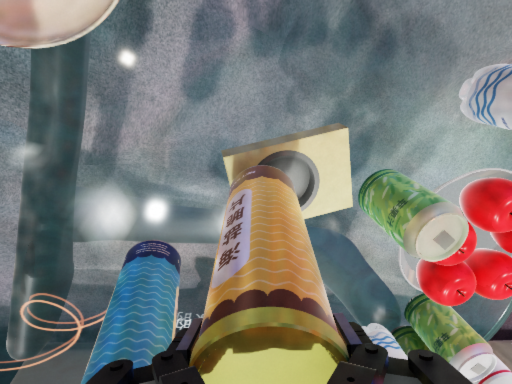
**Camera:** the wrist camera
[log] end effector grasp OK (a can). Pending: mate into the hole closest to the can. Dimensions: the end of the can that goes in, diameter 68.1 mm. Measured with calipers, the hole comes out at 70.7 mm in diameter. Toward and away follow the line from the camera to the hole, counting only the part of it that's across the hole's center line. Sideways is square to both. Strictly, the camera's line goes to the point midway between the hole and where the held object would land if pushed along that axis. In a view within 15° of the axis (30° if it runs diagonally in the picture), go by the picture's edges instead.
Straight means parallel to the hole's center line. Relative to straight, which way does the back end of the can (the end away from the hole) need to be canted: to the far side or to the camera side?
Far side
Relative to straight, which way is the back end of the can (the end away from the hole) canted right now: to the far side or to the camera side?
Camera side
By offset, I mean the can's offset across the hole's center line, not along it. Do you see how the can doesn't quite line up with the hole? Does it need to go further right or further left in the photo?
It needs to go further right.
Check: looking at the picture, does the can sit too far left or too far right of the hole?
Too far left
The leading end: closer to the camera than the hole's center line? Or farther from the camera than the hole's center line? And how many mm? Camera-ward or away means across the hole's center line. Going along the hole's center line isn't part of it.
closer, 17.8 mm
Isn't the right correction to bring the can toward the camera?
No
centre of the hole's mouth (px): [284, 185]
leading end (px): [262, 196]
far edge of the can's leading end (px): [276, 222]
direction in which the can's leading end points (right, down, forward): [0.00, -0.39, 0.92]
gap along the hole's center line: 30.8 mm
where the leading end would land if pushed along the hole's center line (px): [257, 185]
